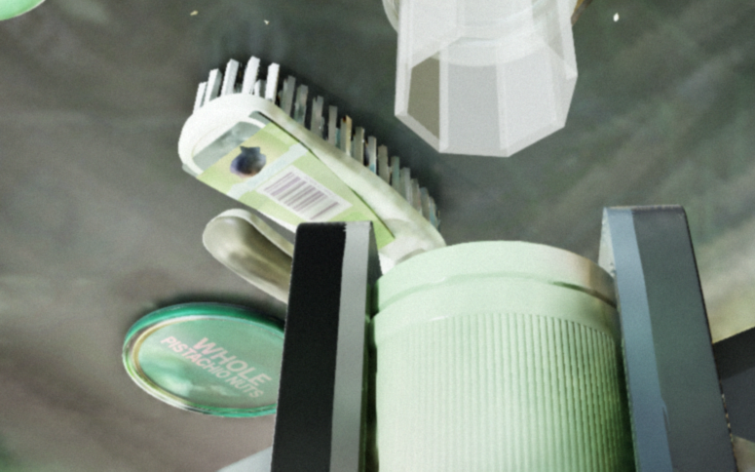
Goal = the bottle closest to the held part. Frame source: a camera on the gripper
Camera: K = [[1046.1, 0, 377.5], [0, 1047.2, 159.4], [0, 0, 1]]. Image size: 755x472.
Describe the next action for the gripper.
Swing the held part's rear end 6° to the near side, pivoting on its leading end. Move the held part 5 mm to the near side. Then guide it straight on.
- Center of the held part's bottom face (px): (492, 307)
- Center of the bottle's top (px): (483, 95)
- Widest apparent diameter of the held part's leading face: 255 px
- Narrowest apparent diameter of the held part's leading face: 123 px
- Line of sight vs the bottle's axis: 44°
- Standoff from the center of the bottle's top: 24 mm
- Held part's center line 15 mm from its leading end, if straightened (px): (498, 447)
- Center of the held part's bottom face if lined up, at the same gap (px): (491, 275)
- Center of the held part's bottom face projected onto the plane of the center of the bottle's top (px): (485, 129)
